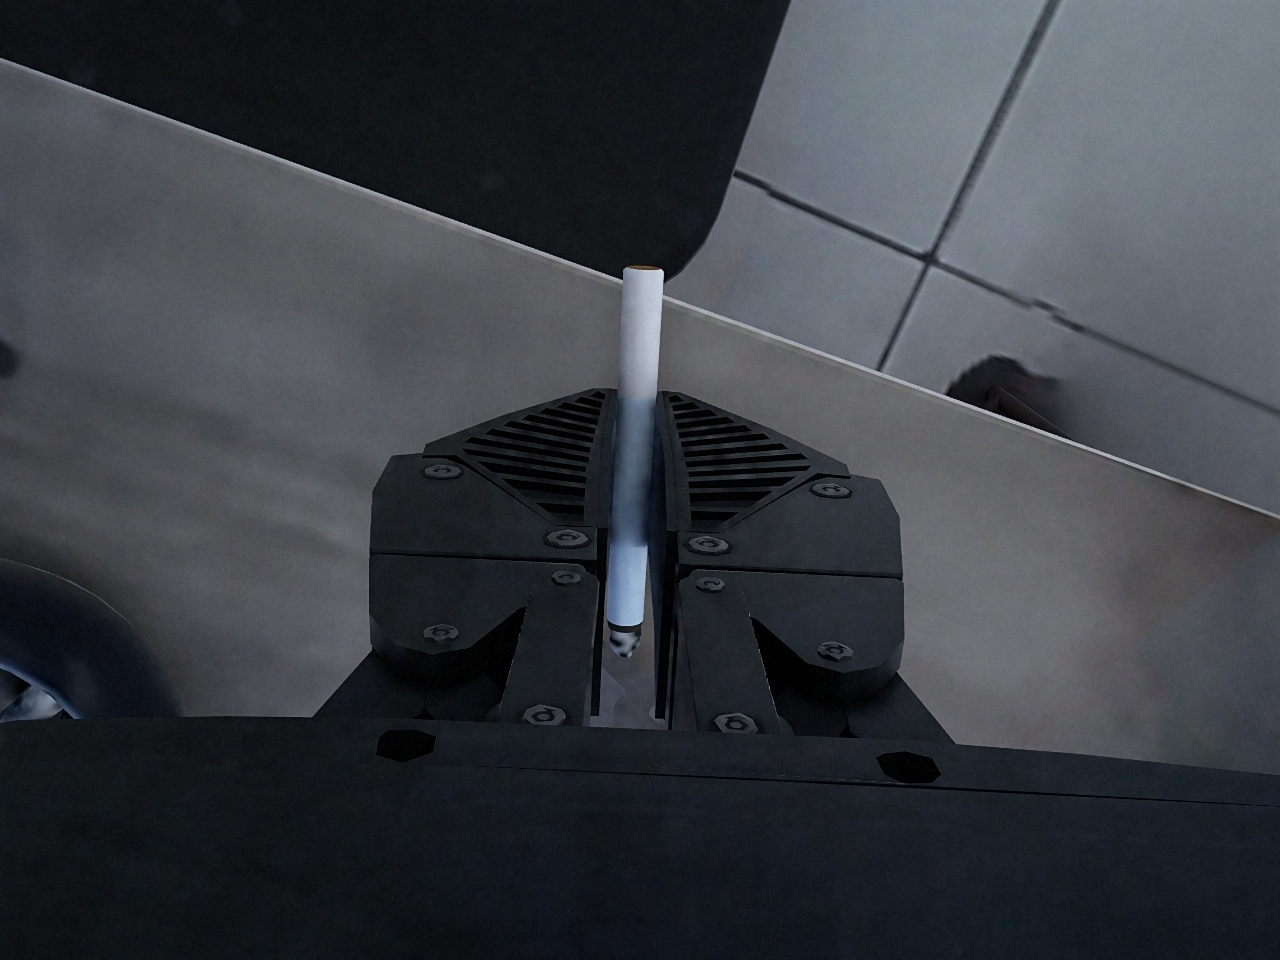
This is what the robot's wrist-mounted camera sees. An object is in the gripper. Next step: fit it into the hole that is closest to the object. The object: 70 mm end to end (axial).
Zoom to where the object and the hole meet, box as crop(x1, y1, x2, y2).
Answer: crop(440, 440, 780, 780)
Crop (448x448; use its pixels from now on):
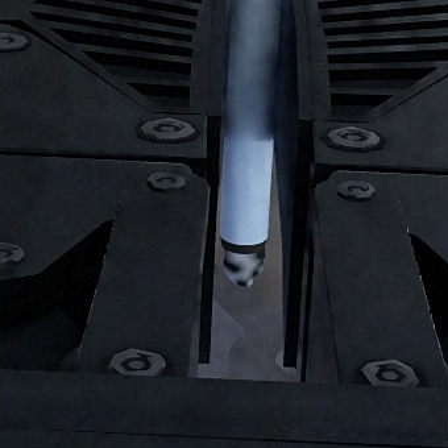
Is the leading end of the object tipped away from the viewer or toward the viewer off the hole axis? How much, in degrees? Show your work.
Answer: If it were straight, the object would be seen about 67° from end-on
It's seen about 63° from end-on
Its tail end leans 67 - 63 = 4° toward the viewer, so its leading end points away from the viewer
Answer: Away, 4°
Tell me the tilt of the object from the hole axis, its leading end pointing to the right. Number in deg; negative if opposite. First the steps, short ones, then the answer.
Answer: Leading end at [241, 283]
30 mm back along its center line: [252, 78]
If it were straight, that would be at [251, 73]
The difference has a component of 1.0 px to the right
At about 7.53 px/mm, that's 1.0 / 7.53 = 0.1 mm
Its tail end leans asin(0.1 / 30) = 0° that way
Answer: 0
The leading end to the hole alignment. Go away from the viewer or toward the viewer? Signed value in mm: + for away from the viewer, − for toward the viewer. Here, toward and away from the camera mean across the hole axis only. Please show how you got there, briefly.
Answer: Leading end at [241, 283], hole at [315, 360]
Gap along the axis ≈ 5.3 mm
Pushed straight in, it lands at [239, 318]
Its miss has a component of 37.3 px away from the viewer
Scale that way ≈ 3.19 px/mm
Offset = 37.3 / 3.19 = 11.7 mm
Answer: -11.7
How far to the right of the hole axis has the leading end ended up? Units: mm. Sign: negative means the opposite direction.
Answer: -10.6
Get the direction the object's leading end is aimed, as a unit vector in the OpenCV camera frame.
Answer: [-0.05, 0.95, 0.31]
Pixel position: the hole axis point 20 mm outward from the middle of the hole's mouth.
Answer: [325, 217]
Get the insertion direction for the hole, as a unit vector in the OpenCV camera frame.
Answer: [-0.05, 0.97, 0.24]
